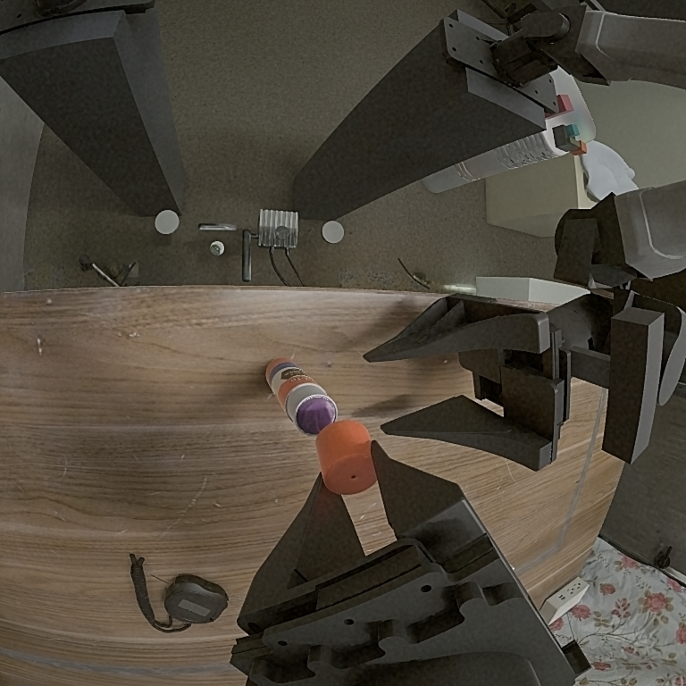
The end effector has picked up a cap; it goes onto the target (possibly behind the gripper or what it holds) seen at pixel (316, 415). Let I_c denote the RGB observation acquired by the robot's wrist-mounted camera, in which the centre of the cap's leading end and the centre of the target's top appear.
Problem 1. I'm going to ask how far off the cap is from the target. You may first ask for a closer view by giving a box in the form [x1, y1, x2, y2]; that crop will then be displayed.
[240, 340, 400, 500]
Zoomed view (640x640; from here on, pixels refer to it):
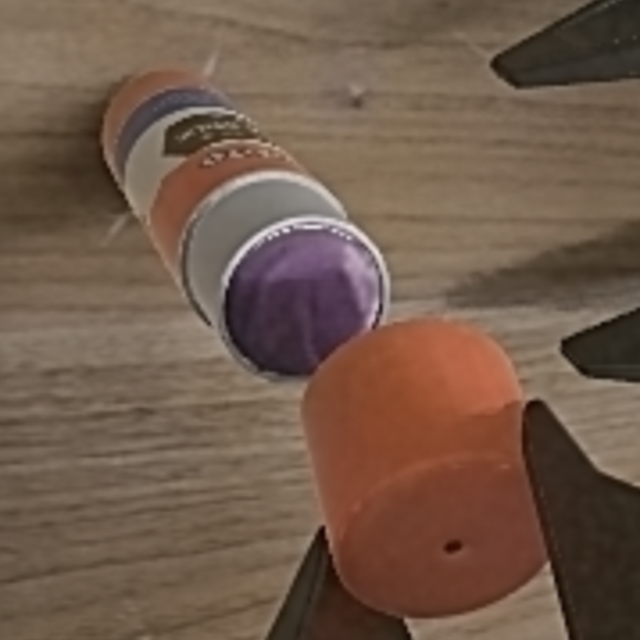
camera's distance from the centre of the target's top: 19.1 cm
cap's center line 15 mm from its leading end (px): (434, 487)
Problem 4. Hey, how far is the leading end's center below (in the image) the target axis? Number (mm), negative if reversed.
5.9
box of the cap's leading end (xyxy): [300, 317, 515, 483]
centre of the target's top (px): (304, 302)
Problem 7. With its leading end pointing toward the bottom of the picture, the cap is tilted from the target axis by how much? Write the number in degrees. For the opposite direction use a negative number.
-16
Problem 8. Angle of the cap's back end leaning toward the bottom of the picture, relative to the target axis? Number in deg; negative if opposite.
16
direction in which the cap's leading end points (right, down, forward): [-0.20, -0.42, 0.89]
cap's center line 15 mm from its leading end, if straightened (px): (455, 456)
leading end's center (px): (408, 404)
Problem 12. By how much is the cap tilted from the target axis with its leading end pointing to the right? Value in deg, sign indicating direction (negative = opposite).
8
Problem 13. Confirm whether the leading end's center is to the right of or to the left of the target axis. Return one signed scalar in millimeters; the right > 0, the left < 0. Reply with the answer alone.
6.3
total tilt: 18°
